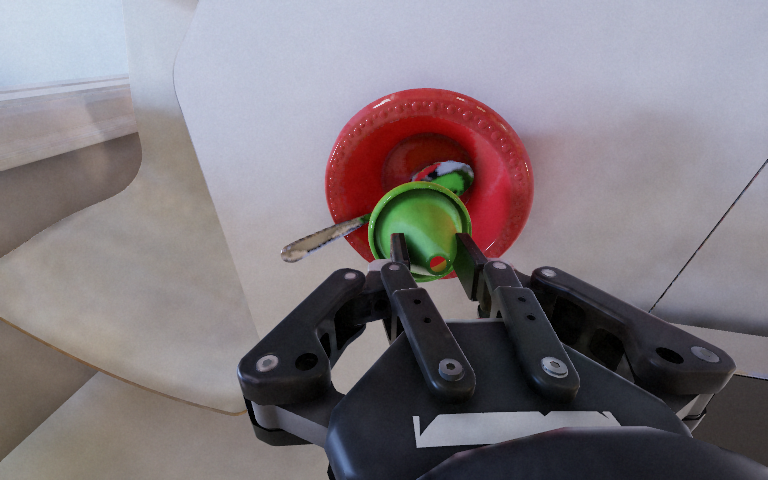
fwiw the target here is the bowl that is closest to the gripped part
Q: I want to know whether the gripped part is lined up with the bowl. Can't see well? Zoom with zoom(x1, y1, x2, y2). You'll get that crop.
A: zoom(310, 40, 630, 360)
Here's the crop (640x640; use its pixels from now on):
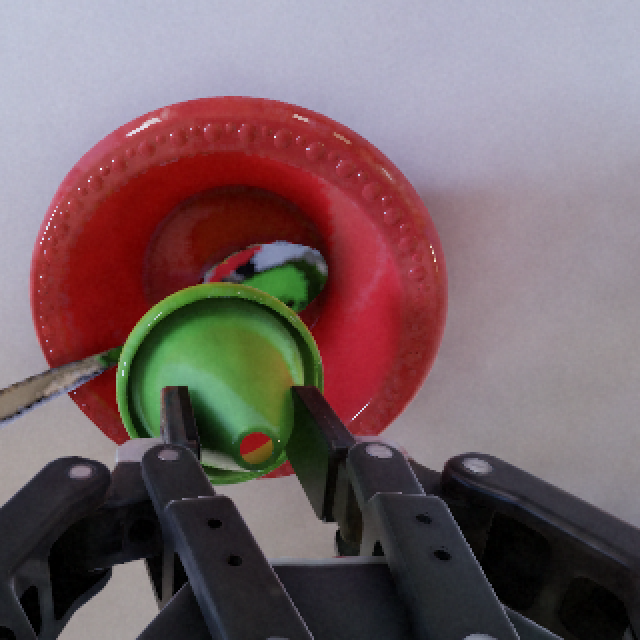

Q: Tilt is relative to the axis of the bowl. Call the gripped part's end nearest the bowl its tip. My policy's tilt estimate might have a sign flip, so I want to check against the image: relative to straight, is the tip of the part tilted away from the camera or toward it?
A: The tip is tilted away from the camera.

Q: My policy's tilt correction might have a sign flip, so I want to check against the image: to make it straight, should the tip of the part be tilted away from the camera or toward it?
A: The tip should be tilted toward the camera.

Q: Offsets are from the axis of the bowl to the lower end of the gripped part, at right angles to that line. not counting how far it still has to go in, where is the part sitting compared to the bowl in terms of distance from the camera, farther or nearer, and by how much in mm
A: farther, 10.4 mm

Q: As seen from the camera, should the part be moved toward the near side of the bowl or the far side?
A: near

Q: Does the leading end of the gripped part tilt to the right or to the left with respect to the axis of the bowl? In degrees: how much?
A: left, 10°

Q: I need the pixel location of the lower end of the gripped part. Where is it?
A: [217, 383]

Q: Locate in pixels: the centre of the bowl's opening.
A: [221, 332]

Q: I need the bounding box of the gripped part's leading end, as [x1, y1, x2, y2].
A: [117, 283, 316, 475]

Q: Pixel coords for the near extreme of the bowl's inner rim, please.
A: [265, 136]

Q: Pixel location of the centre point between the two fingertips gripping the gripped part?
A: [234, 418]

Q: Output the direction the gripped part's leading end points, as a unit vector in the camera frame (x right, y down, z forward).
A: [-0.03, -0.26, 0.97]

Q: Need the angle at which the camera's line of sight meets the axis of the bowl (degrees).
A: 28°

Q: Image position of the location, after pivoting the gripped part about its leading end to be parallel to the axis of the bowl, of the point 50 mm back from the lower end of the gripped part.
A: [196, 478]

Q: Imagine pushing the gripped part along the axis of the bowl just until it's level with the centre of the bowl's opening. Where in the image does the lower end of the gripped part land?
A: [222, 358]

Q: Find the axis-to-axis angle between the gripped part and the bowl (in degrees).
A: 24°
